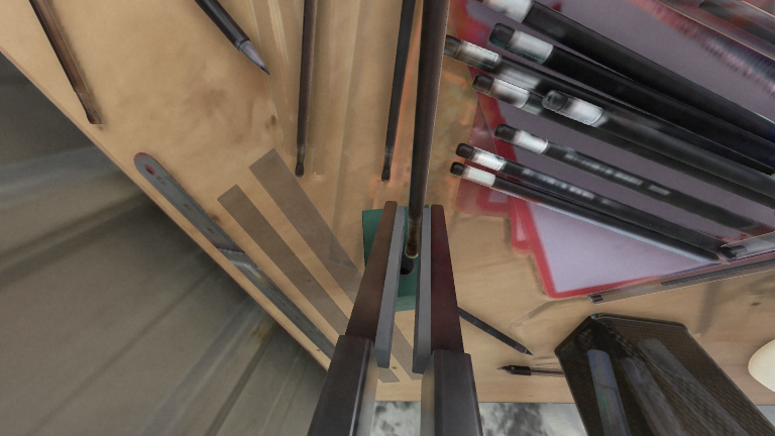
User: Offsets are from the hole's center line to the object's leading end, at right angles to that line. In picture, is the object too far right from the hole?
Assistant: Yes

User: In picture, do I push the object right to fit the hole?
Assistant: No

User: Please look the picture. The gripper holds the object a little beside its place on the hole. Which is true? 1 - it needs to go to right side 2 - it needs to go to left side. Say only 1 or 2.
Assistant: 2

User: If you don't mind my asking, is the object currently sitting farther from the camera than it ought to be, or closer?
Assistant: farther

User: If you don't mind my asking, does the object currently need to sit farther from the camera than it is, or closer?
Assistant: closer

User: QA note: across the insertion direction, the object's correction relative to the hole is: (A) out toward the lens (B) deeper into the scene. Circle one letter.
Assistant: A

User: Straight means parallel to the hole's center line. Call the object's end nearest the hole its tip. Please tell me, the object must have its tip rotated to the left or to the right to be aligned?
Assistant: To the left.

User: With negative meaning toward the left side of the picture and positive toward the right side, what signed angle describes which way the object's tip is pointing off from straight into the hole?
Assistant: +3°

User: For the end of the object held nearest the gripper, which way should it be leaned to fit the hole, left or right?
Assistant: right

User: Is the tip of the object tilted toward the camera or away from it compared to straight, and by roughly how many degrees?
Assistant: Toward the camera, 17°

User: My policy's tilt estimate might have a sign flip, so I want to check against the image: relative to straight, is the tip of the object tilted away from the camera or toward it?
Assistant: The tip is tilted toward the camera.

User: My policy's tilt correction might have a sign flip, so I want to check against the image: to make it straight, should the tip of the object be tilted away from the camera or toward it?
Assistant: The tip should be tilted away from the camera.
